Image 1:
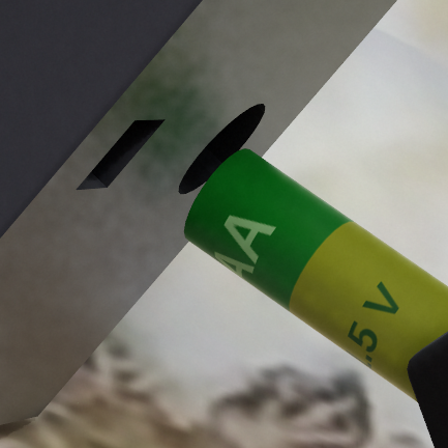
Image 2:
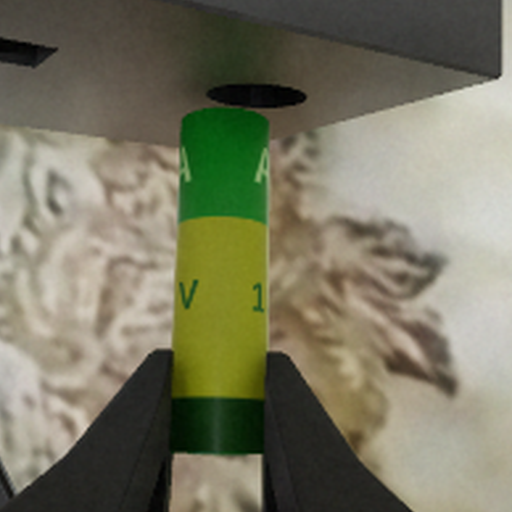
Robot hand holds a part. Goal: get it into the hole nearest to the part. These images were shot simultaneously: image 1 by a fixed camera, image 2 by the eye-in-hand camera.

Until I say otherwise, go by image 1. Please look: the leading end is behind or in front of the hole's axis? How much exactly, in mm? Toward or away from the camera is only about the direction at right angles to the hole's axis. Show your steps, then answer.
Image 1: leading end at (210, 188), hole at (222, 149)
Image 2: leading end at (225, 116), hole at (256, 96)
Let g be the gap along the axis, d the offset away from image 1's camera, and s the offset downward in image 1
s ≈ 4.7 mm
In image 1 it looks 2.4 mm out along the axis: 0.98 g + 0.22 d = 2.4
In image 2 it looks -4.7 mm across the axis (right is positive): 0.72 d - 0.7 s = -4.7
Solving: g = 2.9 mm, d = -2.0 mm
Answer: in front, 2.0 mm

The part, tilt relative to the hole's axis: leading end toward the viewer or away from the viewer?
away

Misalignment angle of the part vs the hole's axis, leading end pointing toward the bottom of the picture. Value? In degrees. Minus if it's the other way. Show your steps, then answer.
Leading end at (210, 188)
30 mm back along its center line: (397, 319)
If it were straight, that would be at (378, 351)
The difference has a component of 35.5 px toward the top of the picture
At about 8.01 px/mm, that's 35.5 / 8.01 = 4.4 mm
Its rear end leans asin(4.4 / 30) = 8° that way, so its leading end points toward the bottom of the picture
Answer: 8

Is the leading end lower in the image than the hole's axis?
yes
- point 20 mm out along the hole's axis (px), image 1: (333, 255)
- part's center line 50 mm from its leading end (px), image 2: (217, 450)
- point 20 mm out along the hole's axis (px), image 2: (252, 225)
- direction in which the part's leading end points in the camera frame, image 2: [0.02, -0.95, 0.30]
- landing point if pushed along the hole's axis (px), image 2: (226, 98)
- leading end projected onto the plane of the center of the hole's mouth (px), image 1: (194, 173)
